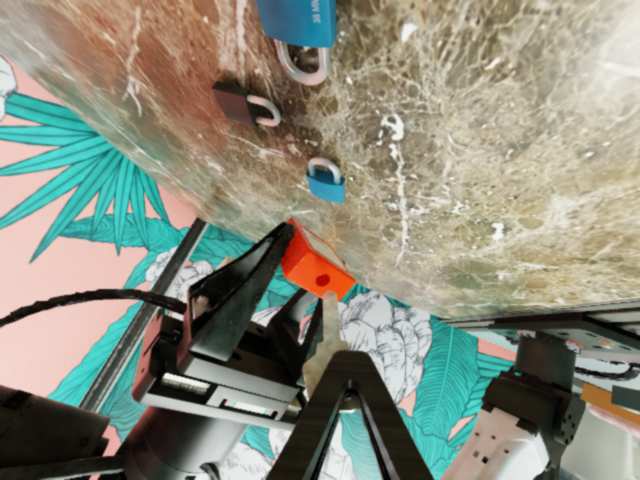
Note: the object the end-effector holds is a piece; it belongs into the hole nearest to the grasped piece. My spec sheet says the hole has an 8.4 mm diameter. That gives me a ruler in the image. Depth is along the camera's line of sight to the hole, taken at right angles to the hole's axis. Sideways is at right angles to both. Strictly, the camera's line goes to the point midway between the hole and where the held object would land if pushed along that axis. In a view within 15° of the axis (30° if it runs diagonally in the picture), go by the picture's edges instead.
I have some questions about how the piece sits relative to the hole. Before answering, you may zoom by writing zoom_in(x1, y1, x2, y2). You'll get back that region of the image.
zoom_in(290, 250, 390, 350)
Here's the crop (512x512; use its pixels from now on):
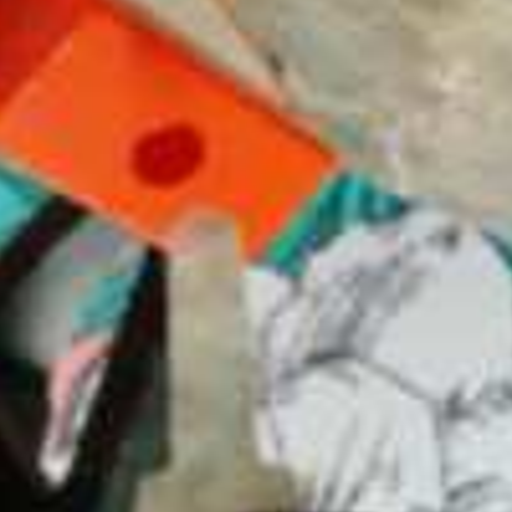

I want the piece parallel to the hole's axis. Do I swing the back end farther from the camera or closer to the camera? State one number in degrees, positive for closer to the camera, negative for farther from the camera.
1

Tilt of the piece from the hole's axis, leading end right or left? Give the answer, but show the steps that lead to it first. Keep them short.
Leading end at (203, 213)
30 mm back along its center line: (216, 483)
If it were straight, that would be at (322, 439)
The difference has a component of 115.1 px left
At about 12.39 px/mm, that's 115.1 / 12.39 = 9.3 mm
Its back end leans asin(9.3 / 30) = 18° that way, so its leading end points right
Answer: right

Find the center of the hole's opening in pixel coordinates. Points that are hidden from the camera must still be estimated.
(168, 155)

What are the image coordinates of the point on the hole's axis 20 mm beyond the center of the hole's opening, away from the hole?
(232, 276)

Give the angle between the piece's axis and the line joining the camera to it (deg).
46°

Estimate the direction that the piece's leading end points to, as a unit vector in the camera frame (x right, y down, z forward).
[-0.01, -0.57, 0.82]

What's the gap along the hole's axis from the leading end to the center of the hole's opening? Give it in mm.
10.3 mm

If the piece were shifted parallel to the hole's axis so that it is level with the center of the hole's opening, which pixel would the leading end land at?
(171, 155)
